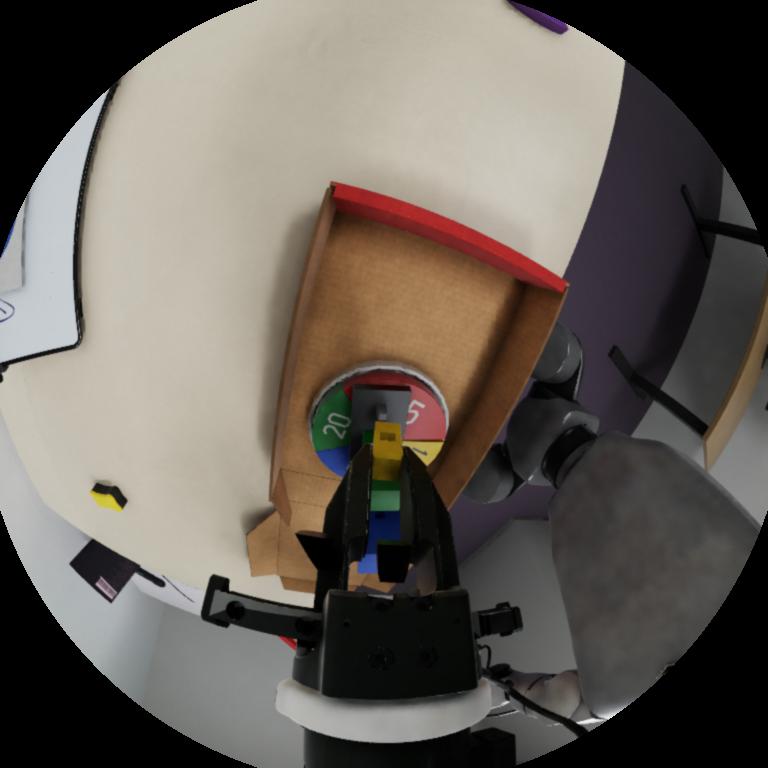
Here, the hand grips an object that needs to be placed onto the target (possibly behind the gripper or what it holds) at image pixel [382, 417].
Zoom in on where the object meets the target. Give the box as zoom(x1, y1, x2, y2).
zoom(320, 360, 430, 470)
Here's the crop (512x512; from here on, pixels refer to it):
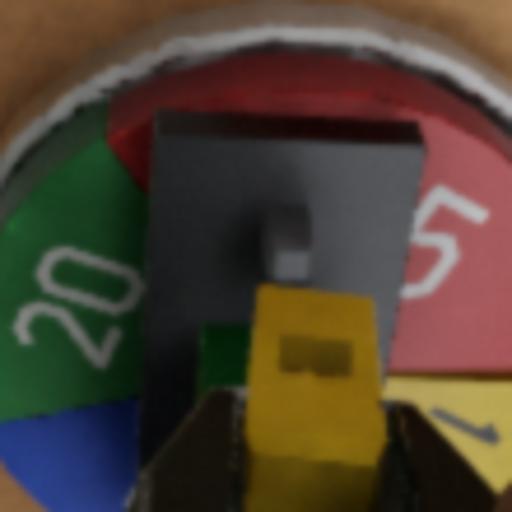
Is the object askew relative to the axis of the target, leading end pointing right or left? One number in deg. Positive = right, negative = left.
5
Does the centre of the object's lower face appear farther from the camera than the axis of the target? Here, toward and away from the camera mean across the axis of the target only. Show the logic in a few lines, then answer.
Leading end at [308, 341], target at [291, 266]
Gap along the axis ≈ 24.2 mm
Pushed straight on, it lands at [290, 236]
Its miss has a component of 29.9 px closer to the camera
Scale that way ≈ 5.89 px/mm
Offset = 29.9 / 5.89 = 5.1 mm
Answer: No
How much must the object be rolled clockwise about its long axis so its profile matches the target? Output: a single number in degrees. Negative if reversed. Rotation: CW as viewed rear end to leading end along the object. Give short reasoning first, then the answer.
Across its leading end, its midline runs from [252, 334] to [364, 347]
Matched to the target, that would run from [252, 335] to [364, 346]
So it's rolled about 2° clockwise
Answer: -2
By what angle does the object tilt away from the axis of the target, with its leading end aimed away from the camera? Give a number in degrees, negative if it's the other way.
13
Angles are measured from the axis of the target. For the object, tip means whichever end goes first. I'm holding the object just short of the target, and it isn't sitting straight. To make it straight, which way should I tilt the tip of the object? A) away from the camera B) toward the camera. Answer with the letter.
B
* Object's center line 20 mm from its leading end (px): [308, 418]
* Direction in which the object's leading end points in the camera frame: [0.01, -0.26, 0.96]
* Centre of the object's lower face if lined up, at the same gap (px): [309, 372]
